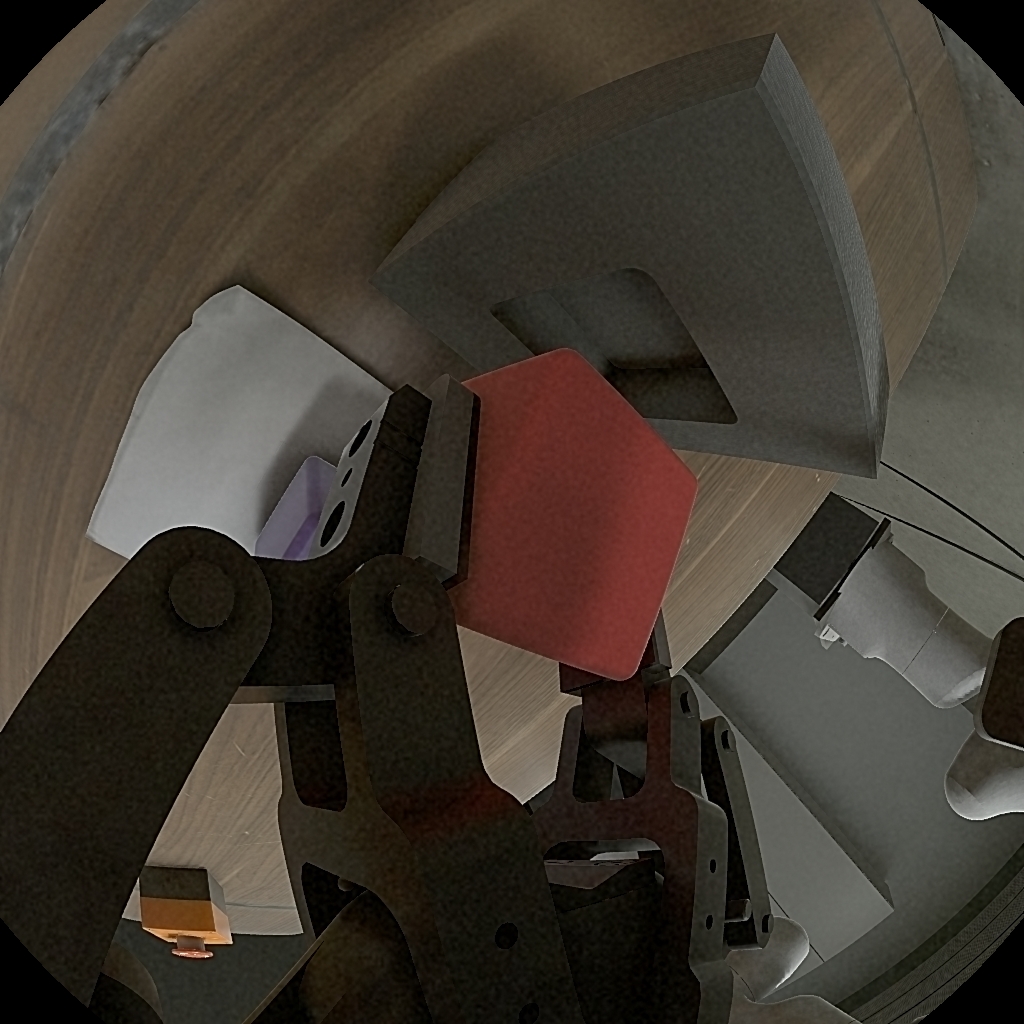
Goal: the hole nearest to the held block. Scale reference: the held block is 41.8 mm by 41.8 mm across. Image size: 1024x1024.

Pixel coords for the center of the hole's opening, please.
[612, 360]

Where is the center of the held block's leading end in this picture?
[567, 427]

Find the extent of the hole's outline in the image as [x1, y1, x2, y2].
[483, 264, 741, 425]

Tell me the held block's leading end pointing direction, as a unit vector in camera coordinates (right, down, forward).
[0.39, -0.90, 0.22]

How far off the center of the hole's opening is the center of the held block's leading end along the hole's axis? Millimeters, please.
19.8 mm

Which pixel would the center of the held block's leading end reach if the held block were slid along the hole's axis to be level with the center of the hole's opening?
[605, 351]

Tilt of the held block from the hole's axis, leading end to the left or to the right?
Left

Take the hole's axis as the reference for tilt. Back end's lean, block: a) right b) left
a

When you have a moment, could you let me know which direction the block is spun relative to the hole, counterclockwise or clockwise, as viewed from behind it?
Counterclockwise

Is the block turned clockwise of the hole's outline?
No.

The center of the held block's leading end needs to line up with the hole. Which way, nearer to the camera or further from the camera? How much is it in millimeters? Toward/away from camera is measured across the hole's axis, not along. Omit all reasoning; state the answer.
Further, 1.9 mm

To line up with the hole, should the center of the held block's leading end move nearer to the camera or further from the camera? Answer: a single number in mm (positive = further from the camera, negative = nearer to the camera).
1.9

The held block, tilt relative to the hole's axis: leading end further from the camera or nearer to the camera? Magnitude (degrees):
Further, 5°

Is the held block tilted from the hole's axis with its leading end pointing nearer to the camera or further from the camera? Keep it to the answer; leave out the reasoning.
Further
